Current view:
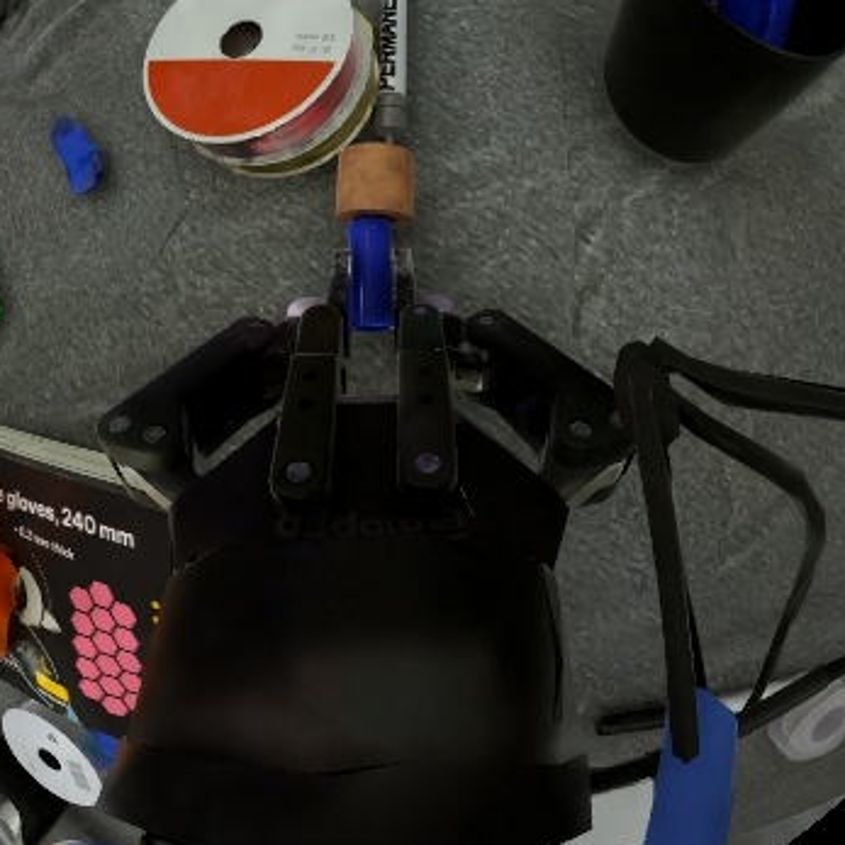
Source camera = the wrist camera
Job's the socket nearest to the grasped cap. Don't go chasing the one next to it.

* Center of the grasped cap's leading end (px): (369, 224)
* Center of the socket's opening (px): (374, 219)
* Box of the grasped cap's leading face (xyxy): [347, 217, 391, 232]
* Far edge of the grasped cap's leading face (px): (369, 232)
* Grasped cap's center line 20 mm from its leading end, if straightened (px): (367, 276)
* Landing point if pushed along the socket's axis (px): (369, 221)
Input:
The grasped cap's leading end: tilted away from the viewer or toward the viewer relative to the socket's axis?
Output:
Away
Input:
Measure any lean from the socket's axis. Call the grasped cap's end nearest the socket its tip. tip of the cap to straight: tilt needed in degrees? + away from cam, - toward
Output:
-5°
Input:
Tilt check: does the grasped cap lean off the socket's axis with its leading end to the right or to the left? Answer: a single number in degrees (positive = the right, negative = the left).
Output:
-4
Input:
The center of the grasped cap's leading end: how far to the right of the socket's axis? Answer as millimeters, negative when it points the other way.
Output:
-2.0
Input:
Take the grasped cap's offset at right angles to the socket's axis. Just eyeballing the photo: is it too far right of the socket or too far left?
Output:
It's too far left.
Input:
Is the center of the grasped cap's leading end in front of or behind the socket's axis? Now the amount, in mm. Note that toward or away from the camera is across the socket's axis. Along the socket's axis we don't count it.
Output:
Unclear from this view: somewhere between 3.0 mm in front and 13.0 mm behind. I'd look again from closer, or from another side.
